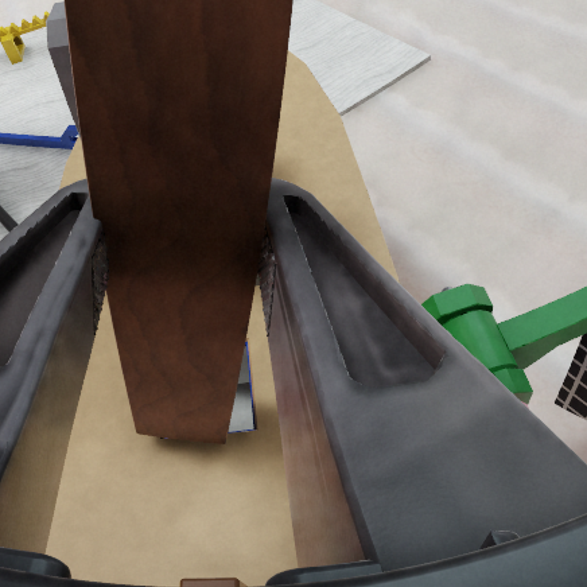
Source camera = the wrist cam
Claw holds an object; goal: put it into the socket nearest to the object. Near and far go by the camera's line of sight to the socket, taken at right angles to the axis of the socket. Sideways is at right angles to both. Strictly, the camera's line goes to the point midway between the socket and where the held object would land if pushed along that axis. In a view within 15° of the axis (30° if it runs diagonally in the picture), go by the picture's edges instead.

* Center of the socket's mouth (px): (207, 387)
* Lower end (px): (186, 406)
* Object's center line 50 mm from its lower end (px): (187, 332)
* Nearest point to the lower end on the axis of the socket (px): (203, 381)
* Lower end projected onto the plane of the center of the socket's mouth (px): (190, 412)
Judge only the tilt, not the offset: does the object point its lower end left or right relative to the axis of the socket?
Left
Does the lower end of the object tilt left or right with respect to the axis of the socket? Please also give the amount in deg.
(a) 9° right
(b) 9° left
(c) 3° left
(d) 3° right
b
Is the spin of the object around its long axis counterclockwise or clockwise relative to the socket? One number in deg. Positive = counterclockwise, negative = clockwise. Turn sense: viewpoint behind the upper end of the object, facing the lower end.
-8
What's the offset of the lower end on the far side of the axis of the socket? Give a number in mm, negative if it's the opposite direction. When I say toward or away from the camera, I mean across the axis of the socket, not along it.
-5.4
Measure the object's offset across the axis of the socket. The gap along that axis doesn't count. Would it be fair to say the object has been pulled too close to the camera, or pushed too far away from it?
pulled
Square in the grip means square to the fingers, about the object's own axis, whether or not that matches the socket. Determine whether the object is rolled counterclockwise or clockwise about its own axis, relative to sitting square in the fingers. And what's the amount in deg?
Clockwise, 7°
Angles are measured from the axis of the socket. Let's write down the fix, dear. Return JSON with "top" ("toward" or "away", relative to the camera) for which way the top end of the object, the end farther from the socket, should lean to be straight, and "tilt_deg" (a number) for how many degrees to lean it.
{"top": "away", "tilt_deg": 12}
